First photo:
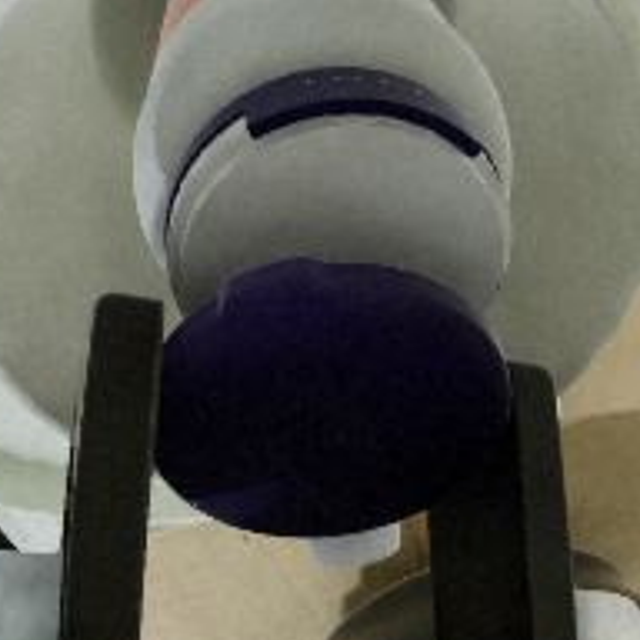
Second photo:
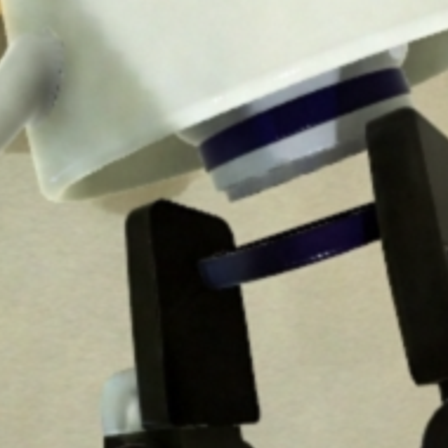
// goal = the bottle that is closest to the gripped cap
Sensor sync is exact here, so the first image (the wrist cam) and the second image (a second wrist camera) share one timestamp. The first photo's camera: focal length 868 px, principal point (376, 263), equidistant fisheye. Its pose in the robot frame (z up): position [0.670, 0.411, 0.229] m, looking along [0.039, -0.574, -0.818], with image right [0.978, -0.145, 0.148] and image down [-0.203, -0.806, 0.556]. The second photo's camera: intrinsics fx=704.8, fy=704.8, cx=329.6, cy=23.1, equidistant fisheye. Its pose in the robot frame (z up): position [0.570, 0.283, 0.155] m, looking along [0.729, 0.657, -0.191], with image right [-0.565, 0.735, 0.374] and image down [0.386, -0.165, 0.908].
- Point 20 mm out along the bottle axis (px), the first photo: (373, 404)
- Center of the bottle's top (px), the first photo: (345, 275)
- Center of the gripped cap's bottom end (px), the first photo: (325, 400)
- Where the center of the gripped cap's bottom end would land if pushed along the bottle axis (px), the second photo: (295, 178)
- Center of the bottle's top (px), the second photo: (323, 168)
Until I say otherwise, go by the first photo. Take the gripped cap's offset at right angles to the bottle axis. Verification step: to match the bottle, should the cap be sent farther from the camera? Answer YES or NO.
NO
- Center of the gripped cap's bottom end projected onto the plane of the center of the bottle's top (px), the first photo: (317, 352)
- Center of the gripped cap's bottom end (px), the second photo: (313, 223)
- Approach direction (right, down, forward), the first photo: [-0.15, -0.56, 0.82]
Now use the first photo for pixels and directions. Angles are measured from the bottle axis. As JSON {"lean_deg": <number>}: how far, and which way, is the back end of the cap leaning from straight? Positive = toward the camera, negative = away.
{"lean_deg": -4}
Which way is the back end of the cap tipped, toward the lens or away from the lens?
Away from the lens
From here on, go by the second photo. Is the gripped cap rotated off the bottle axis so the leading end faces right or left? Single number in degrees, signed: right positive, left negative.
+3
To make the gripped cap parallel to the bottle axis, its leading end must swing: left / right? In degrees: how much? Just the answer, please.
Left, 3 deg
